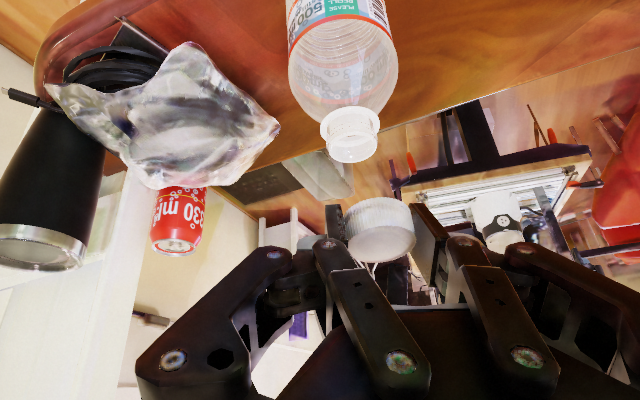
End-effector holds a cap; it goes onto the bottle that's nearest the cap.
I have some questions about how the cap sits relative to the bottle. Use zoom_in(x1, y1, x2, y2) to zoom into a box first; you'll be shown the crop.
zoom_in(280, 110, 470, 300)
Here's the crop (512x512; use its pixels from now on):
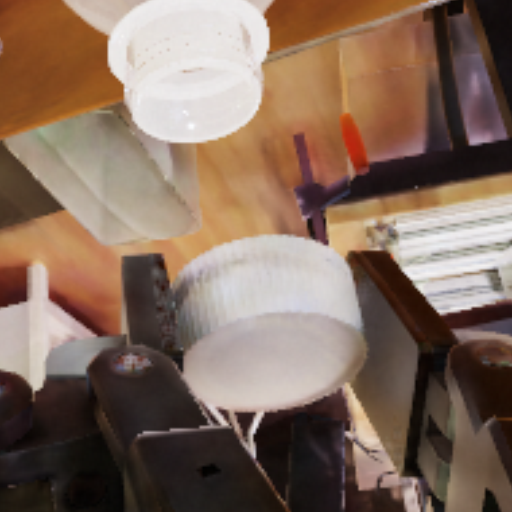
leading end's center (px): [258, 291]
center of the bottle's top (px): [195, 105]
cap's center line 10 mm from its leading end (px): [268, 341]
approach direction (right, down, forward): [-0.06, -0.87, 0.49]
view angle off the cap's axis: 54°
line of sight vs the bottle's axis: 54°
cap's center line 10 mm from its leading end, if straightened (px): [267, 347]
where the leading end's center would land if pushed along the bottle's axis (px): [227, 83]
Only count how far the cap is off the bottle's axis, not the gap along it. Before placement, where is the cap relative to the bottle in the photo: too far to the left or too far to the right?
It's too far to the right.
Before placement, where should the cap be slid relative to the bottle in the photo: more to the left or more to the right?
It should be slid more to the left.
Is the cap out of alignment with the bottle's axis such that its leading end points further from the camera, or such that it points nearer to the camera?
further
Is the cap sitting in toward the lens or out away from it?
in
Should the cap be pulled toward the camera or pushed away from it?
pushed
